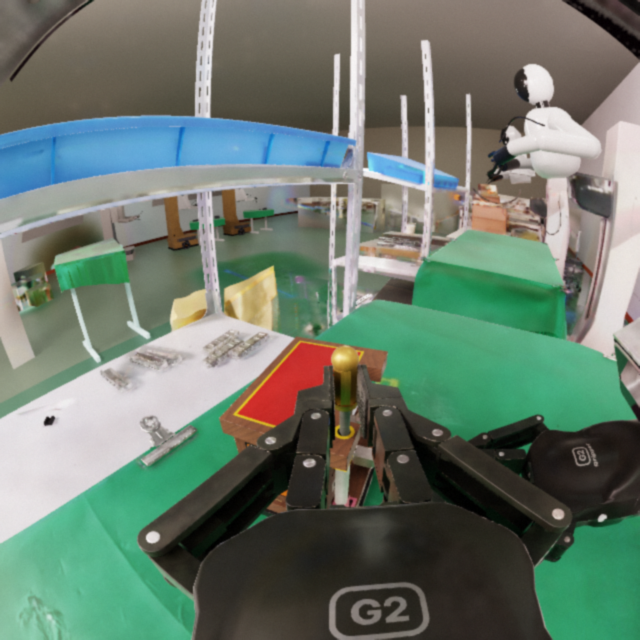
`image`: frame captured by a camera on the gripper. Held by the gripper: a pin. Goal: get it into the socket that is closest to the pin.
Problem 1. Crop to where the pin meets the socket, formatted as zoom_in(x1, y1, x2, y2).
zoom_in(290, 380, 390, 480)
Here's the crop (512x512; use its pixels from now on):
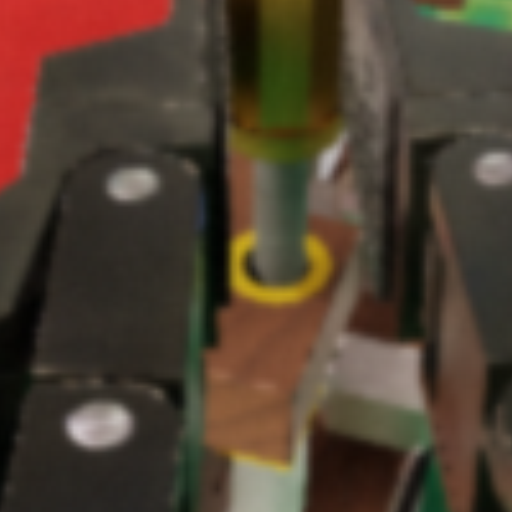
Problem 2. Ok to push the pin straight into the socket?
Not yet. Shift the pin 0.42 cm farther from the camera. Then slide it straight in.
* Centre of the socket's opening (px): (276, 264)
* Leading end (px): (279, 278)
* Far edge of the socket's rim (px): (277, 243)
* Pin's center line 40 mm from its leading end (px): (282, 2)
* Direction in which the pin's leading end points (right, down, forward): [0.04, 0.91, 0.41]
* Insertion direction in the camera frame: [0.02, 0.91, 0.42]
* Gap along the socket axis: 0.19 cm
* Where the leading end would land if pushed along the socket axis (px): (278, 288)
